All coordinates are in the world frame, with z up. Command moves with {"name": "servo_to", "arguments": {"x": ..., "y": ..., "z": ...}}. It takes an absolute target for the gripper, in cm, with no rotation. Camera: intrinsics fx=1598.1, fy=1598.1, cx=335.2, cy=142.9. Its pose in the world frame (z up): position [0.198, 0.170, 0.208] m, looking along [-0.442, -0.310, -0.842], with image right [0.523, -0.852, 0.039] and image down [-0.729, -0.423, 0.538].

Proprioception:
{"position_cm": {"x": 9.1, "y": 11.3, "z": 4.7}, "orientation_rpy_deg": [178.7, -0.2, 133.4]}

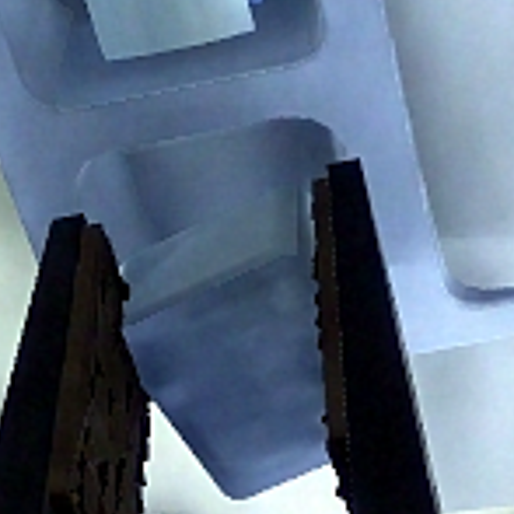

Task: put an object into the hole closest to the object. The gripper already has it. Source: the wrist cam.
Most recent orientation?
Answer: [178.7, -0.2, 133.4]
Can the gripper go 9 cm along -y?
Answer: {"name": "servo_to", "arguments": {"x": 9.1, "y": 2.3, "z": 4.7}}
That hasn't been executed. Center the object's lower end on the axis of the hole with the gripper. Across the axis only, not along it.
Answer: {"name": "servo_to", "arguments": {"x": 8.8, "y": 11.7, "z": 4.7}}
